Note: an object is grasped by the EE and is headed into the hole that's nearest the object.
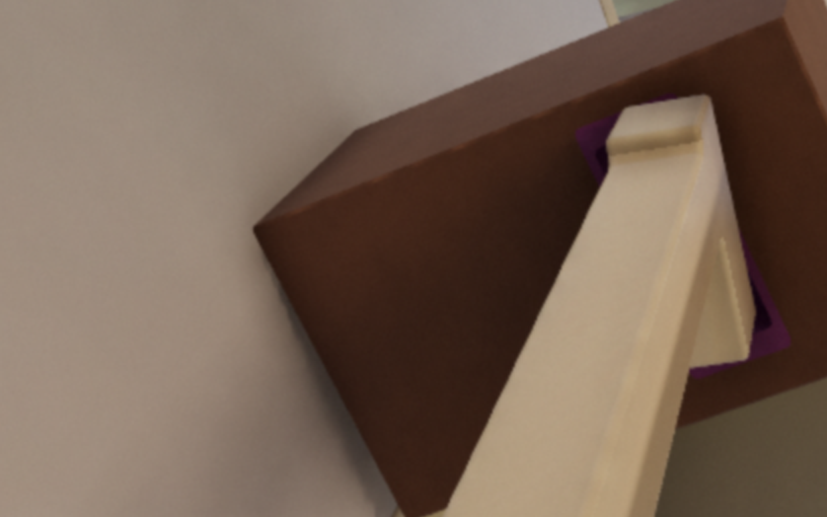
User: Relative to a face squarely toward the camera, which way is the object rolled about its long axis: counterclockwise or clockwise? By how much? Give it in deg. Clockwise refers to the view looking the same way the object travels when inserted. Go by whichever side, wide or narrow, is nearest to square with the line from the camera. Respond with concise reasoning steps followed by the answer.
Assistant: Across its leading end, its midline runs from (646, 216) to (734, 203)
Square to the camera, that would run from (647, 197) to (733, 223)
So it's rolled about 27° counterclockwise
Answer: 27 degrees counterclockwise
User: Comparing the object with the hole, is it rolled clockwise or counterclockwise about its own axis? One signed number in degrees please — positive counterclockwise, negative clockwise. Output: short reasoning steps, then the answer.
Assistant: Across its leading end, its midline runs from (646, 216) to (734, 203)
Matched to the hole, that would run from (650, 225) to (731, 194)
So it's rolled about 13° clockwise
Answer: -13
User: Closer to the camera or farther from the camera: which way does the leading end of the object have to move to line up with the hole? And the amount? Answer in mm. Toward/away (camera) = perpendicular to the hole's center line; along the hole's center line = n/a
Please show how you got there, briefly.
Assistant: Leading end at (690, 210), hole at (684, 239)
Gap along the axis ≈ 1.7 mm
Pushed straight in, it lands at (691, 206)
Its miss has a component of 33.7 px closer to the camera
Scale that way ≈ 5.11 px/mm
Offset = 33.7 / 5.11 = 6.6 mm
Answer: 6.6 mm farther
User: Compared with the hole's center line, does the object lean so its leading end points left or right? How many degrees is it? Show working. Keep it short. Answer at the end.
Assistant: Leading end at (690, 210)
50 mm back along its center line: (641, 371)
If it were straight, that would be at (634, 372)
The difference has a component of 6.7 px right
At about 7.2 px/mm, that's 6.7 / 7.2 = 0.9 mm
Its back end leans asin(0.9 / 50) = 1° that way, so its leading end points left
Answer: 1 degree left
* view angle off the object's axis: 27 degrees
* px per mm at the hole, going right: 5.6
